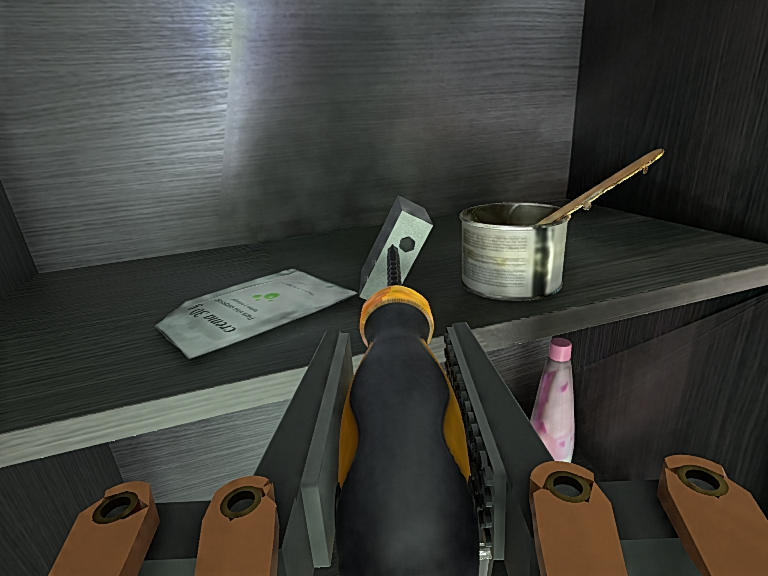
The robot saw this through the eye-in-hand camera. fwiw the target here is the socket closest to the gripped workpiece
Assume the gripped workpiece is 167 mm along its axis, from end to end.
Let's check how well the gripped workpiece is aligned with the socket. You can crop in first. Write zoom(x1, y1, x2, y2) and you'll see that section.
zoom(340, 180, 440, 280)
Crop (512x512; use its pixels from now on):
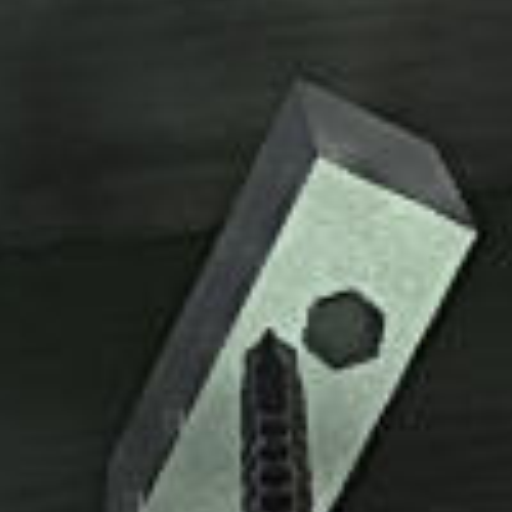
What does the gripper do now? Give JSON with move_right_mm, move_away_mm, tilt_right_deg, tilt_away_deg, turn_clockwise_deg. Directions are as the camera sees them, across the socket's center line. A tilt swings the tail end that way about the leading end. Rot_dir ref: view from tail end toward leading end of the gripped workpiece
{"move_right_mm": 8.0, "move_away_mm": 8.9, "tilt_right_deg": 2, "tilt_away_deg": -4, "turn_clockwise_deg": 0}
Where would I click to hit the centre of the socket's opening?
(344, 330)
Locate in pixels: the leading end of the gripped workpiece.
(269, 337)
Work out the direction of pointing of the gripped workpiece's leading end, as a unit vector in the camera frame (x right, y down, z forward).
[0.00, -0.46, 0.89]
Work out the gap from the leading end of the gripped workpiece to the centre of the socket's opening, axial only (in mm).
26.5 mm
